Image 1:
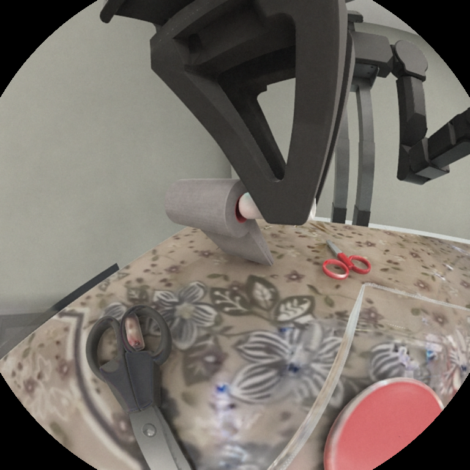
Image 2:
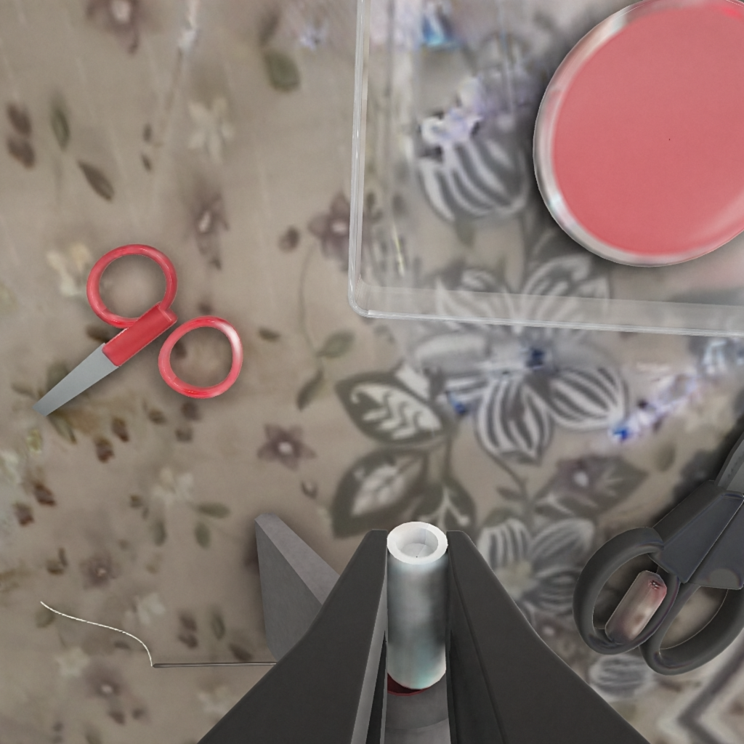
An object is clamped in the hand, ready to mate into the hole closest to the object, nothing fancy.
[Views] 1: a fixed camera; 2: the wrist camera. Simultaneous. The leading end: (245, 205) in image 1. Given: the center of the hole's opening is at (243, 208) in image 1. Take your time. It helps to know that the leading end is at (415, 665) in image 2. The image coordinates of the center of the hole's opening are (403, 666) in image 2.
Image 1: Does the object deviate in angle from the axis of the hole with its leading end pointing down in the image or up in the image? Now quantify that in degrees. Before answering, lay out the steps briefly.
Leading end at (245, 205)
20 mm back along its center line: (291, 205)
If it were straight, that would be at (291, 211)
The difference has a component of 6.3 px up in the image
At about 2.75 px/mm, that's 6.3 / 2.75 = 2.3 mm
Its tail end leans asin(2.3 / 20) = 7° that way, so its leading end points down in the image
=> down, 7 degrees

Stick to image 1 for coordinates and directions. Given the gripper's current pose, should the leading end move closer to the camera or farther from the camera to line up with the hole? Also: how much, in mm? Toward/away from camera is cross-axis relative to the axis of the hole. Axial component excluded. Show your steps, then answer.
Image 1: leading end at (245, 205), hole at (243, 208)
Image 2: leading end at (415, 665), hole at (403, 666)
Let g be the gap along the axis, d the offset away from image 1's camera, and s the offset downward in image 1
s ≈ -1.3 mm
In image 1 it looks 0.6 mm out along the axis: 0.85 g + 0.53 d + 0.01 s = 0.6
In image 2 it looks 2.1 mm across the axis (right is positive): -0.95 d + 0.31 s = 2.1
Solving: g = 2.4 mm, d = -2.6 mm
=> farther, 2.6 mm

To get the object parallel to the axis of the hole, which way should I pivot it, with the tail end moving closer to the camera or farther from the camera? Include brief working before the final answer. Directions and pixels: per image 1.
If it were straight, the object would be seen about 58° from end-on
It's seen about 57° from end-on
Its tail end leans 58 - 57 = 1° closer to the camera, so its leading end points farther from the camera
=> farther

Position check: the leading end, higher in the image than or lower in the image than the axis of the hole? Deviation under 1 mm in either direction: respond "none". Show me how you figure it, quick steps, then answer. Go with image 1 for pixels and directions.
Leading end at (245, 205), hole at (243, 208)
Gap along the axis ≈ 2.4 mm
Pushed straight in, it lands at (240, 205)
Its miss has a component of 3.1 px up in the image
Scale that way ≈ 2.34 px/mm
Offset = 3.1 / 2.34 = 1.3 mm
=> higher
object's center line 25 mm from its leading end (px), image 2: (416, 558)
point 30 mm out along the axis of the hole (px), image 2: (402, 523)
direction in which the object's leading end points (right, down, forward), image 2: [0.02, 0.88, 0.48]
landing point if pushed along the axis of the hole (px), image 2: (415, 676)
